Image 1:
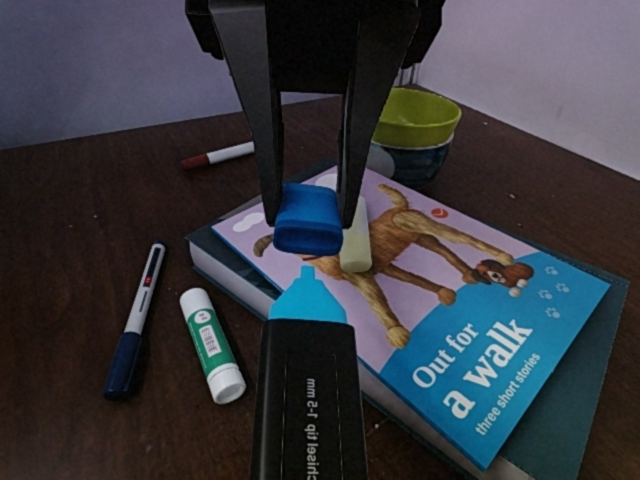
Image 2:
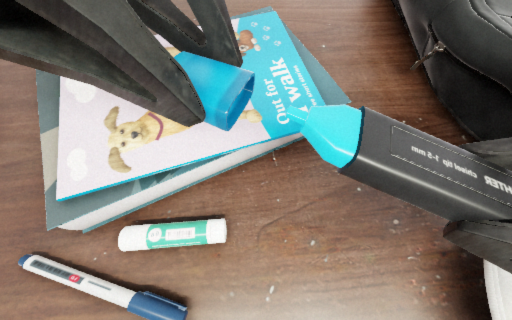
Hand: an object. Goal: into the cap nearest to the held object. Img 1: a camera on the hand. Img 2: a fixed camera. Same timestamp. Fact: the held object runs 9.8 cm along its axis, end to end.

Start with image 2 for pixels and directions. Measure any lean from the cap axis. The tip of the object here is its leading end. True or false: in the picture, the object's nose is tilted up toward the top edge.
True

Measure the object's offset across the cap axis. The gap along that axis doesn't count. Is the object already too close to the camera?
Yes

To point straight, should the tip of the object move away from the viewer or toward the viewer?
away

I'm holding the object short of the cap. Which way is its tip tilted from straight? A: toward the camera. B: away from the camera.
A

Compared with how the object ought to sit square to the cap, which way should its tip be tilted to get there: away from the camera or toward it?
Away from the camera

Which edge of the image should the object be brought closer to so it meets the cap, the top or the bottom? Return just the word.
bottom

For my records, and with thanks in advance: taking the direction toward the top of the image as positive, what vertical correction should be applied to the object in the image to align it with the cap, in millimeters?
-2.6 mm

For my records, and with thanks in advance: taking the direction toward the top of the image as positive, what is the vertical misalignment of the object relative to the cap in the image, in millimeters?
+2.6 mm
